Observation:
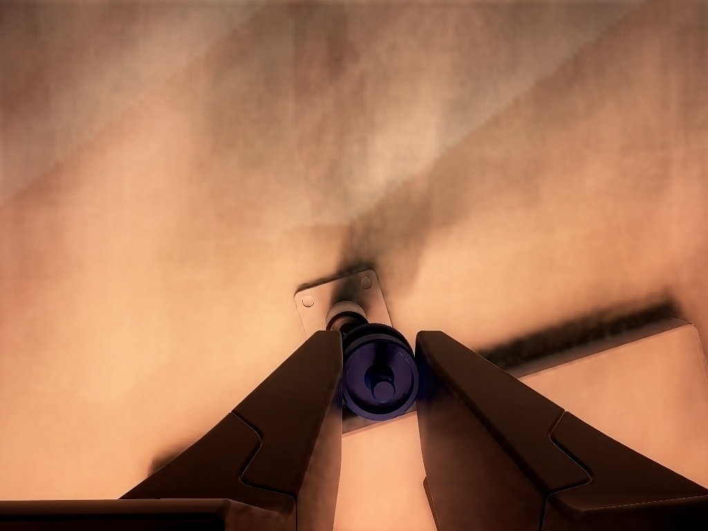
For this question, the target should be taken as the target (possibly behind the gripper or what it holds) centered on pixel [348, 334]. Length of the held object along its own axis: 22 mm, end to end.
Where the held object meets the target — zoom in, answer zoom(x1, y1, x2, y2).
zoom(270, 280, 460, 470)
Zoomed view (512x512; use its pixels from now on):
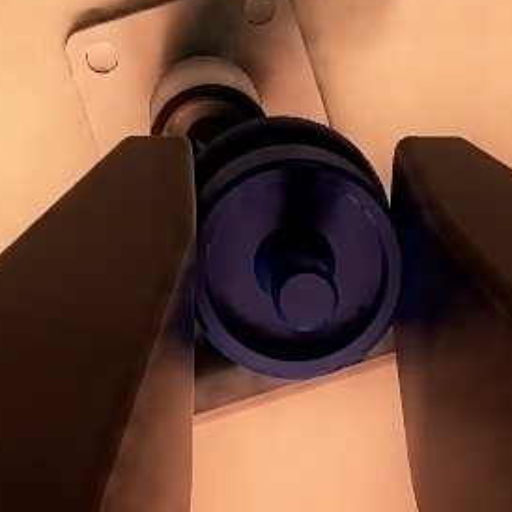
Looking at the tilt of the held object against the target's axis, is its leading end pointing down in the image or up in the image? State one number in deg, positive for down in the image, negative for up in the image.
1
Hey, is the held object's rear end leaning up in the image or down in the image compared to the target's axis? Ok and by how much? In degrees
Up, 1°
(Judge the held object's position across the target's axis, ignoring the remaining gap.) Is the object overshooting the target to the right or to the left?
right
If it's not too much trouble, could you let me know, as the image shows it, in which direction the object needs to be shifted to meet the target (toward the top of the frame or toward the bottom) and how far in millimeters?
Toward the top of the frame, 5 mm
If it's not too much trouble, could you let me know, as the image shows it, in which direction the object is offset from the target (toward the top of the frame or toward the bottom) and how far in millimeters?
Toward the bottom of the frame, 5 mm
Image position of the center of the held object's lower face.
(279, 220)
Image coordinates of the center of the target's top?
(211, 146)
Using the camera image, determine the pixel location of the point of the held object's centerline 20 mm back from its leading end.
(304, 292)
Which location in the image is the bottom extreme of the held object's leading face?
(279, 326)
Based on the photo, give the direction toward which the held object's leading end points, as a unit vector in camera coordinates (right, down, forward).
[-0.04, -0.05, 1.00]
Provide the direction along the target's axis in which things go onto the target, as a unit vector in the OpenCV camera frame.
[-0.04, -0.07, 1.00]
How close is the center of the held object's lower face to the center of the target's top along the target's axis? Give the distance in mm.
Unclear from nearly end-on: roughly 0 to 9 mm. A side view would settle it.
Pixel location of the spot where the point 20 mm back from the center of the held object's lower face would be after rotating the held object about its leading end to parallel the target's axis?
(305, 300)
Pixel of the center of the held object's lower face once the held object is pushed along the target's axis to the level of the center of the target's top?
(278, 218)
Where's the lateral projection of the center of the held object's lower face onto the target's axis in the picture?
(211, 148)
